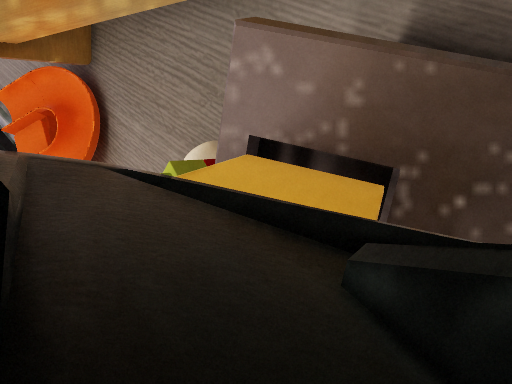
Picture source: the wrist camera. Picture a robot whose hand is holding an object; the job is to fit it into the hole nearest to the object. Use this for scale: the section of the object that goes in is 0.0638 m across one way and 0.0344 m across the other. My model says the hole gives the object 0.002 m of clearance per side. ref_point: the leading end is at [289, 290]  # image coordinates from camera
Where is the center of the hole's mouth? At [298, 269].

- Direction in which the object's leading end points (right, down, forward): [0.27, -0.15, 0.95]
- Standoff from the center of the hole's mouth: 11 mm
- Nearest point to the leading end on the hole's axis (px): [292, 288]
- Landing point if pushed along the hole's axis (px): [295, 271]
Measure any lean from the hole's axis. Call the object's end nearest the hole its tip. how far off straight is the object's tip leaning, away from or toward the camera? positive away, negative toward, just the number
+9.2°
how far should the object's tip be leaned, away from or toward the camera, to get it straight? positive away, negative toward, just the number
-9.2°
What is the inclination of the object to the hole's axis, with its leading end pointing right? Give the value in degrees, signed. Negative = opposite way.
6.3
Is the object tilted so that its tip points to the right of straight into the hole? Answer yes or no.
yes
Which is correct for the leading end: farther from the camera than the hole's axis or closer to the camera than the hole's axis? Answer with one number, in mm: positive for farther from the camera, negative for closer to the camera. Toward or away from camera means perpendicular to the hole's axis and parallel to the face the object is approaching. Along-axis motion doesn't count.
1
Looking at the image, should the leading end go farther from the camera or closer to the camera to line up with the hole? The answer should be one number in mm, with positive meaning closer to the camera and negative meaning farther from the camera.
1
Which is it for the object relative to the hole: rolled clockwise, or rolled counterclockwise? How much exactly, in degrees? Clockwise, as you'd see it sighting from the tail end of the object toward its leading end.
1.4° counterclockwise
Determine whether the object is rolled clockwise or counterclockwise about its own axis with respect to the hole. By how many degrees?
1.4° counterclockwise
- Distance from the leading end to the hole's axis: 1 mm
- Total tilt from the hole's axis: 11.1°
